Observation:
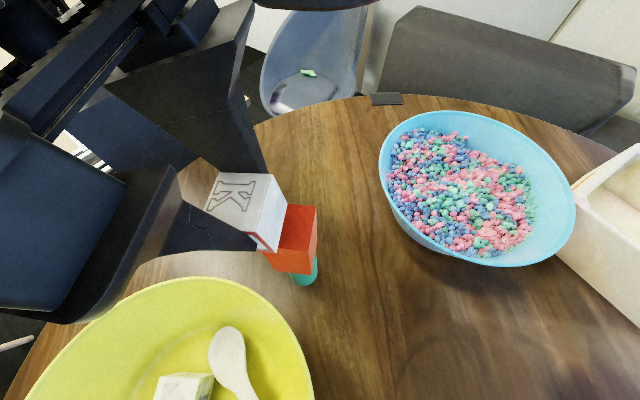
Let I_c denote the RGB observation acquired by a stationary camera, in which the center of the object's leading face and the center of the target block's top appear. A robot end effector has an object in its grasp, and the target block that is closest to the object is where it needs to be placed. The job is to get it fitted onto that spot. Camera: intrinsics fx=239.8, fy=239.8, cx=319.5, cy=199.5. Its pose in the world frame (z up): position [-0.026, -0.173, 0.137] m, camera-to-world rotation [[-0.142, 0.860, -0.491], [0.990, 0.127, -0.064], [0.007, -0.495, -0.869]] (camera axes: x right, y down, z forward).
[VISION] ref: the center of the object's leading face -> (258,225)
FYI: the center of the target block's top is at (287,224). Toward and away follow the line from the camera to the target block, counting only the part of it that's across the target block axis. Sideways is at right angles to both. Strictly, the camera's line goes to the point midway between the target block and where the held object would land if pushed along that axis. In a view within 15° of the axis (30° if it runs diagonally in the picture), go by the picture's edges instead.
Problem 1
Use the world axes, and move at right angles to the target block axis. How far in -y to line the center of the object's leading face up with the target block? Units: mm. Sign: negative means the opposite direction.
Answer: -15

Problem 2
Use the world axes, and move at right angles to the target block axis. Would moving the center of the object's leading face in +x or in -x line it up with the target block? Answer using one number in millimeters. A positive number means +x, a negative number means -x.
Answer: -5

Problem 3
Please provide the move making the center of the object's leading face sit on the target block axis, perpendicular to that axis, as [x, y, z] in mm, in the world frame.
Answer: [-4.8, 15.3, 0.0]

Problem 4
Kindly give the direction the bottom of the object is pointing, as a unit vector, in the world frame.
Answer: [-0.02, 0.13, -0.99]

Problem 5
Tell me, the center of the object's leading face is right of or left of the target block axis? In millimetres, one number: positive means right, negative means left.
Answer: -15

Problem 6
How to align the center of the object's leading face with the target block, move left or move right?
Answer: Right

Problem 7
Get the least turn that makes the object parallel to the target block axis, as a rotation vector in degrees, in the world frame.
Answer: [-7, -1, 0]

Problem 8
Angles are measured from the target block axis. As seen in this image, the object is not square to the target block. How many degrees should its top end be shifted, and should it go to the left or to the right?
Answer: 6.8 degrees, to the right

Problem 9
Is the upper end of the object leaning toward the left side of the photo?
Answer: Yes

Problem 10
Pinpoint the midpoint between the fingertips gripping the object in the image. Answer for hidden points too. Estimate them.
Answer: (255,215)

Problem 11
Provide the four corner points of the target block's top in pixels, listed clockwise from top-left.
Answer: (269,199), (316,205), (308,252), (256,245)

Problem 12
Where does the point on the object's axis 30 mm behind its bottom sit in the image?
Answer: (235,199)

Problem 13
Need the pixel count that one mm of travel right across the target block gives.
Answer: 1.7

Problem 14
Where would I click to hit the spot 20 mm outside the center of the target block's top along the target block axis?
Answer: (283,208)

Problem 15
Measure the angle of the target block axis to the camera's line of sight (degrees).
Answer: 24.8°

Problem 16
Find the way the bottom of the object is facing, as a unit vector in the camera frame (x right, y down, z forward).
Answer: [0.12, 0.49, 0.86]

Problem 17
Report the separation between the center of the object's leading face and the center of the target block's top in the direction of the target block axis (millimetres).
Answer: 4 mm

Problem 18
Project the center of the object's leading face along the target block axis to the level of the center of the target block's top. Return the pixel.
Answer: (260,228)
